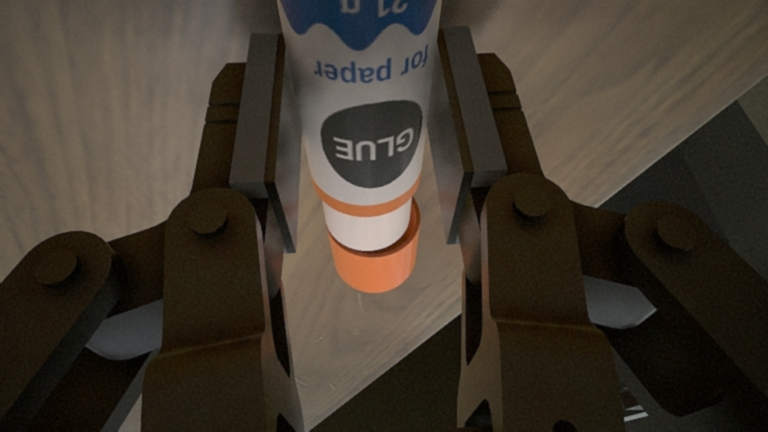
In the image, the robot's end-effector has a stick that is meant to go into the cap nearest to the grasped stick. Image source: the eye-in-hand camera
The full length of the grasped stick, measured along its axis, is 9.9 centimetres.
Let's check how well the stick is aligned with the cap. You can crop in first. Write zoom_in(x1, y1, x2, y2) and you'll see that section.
zoom_in(160, 0, 550, 390)
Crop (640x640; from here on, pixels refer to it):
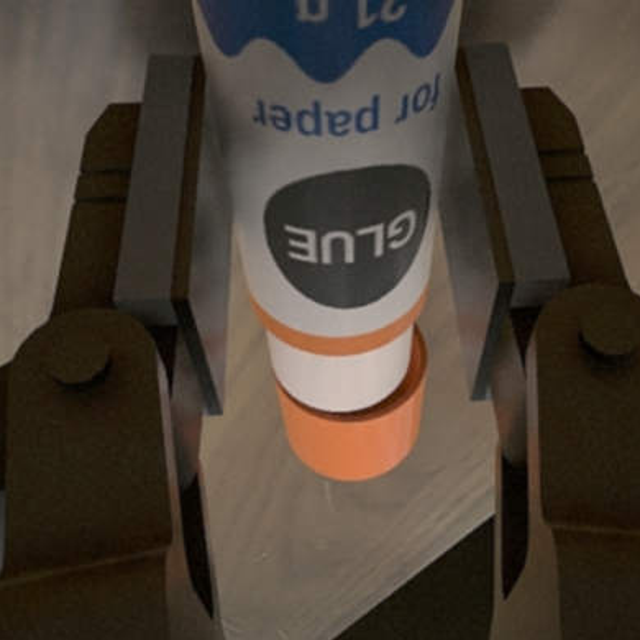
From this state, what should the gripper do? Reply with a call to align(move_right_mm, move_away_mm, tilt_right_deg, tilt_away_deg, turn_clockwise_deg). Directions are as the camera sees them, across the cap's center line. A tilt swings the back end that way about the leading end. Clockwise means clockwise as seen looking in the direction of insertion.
align(1.6, 0.2, -1, 1, 0)
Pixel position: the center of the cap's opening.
(349, 354)
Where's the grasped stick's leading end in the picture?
(340, 350)
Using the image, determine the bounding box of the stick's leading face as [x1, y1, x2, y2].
[271, 294, 410, 412]
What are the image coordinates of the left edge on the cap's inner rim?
(278, 357)
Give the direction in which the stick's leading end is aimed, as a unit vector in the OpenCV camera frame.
[-0.01, 0.54, 0.84]
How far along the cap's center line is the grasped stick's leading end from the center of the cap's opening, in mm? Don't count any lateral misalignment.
1.6 mm
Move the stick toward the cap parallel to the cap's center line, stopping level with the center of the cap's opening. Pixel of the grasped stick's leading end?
(341, 355)
